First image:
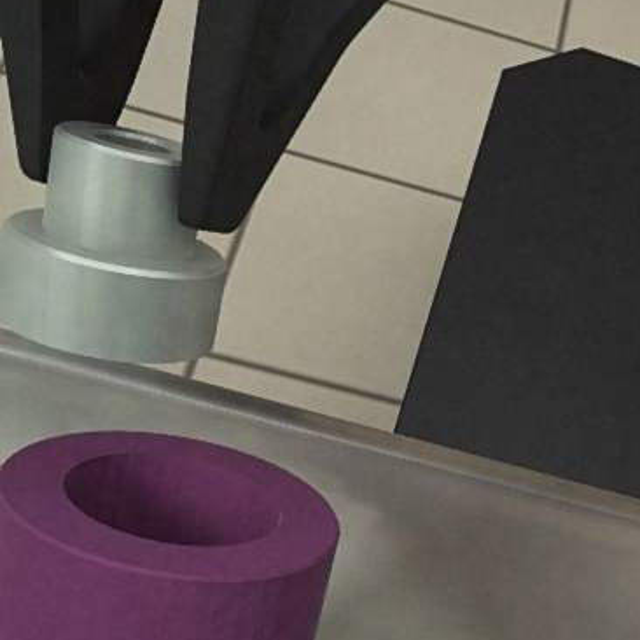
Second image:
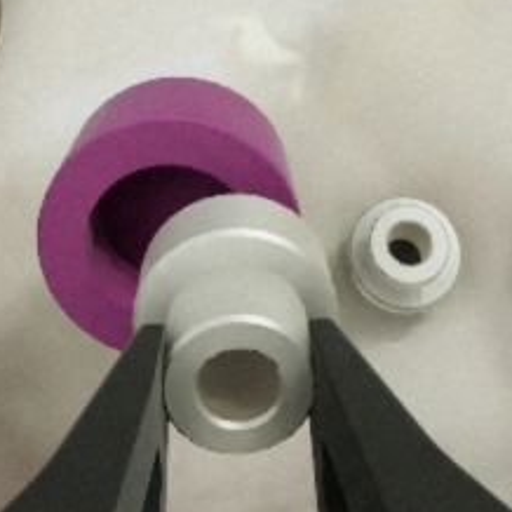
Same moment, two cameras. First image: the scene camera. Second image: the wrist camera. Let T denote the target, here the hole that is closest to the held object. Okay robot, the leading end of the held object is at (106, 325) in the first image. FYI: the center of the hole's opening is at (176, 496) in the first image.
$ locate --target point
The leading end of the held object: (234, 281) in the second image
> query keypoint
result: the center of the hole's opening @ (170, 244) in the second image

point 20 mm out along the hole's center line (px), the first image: (199, 373)
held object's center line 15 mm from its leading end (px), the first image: (122, 221)
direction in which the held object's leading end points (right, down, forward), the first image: [-0.26, 0.90, 0.34]
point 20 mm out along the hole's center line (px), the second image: (161, 301)
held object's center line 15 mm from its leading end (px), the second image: (237, 337)
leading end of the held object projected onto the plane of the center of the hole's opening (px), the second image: (233, 213)
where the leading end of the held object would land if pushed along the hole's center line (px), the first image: (81, 484)
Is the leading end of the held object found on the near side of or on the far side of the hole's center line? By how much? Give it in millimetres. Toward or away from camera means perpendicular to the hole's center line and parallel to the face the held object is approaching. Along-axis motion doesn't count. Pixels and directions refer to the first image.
1 mm to the near side
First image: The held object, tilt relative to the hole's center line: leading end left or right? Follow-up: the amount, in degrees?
1° right
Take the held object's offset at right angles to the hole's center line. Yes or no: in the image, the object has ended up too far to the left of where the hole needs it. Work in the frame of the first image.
Yes
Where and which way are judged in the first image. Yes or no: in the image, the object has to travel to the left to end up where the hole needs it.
No
